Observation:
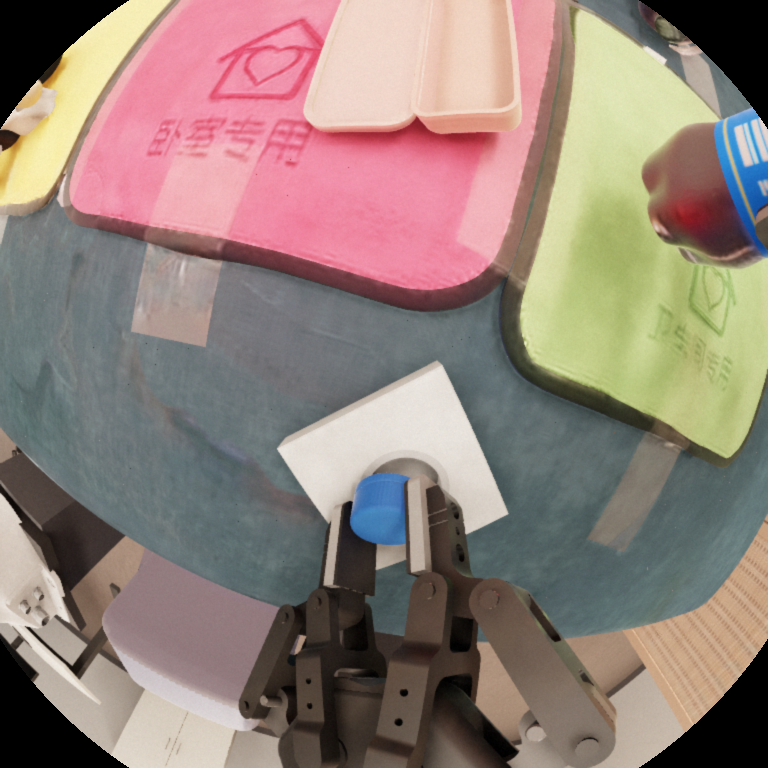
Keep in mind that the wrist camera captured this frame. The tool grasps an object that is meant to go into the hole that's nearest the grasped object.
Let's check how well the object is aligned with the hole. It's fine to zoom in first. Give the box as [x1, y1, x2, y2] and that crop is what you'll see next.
[300, 380, 490, 570]
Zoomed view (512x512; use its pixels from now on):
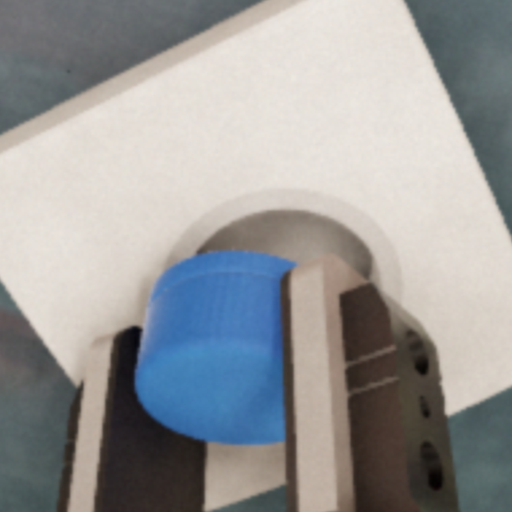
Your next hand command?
Swing the object's back end 8° right and 21° towards the camera, pivoting on its leading end. Move the object 6.0 mm right and 2.8 mm away from the camera. Then slide it straight in.
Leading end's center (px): (245, 310)
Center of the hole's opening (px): (282, 298)
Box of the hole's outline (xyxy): [182, 209, 381, 377]
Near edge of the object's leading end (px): (234, 247)
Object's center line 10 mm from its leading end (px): (239, 362)
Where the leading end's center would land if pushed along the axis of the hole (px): (244, 286)
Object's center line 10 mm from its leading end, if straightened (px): (246, 345)
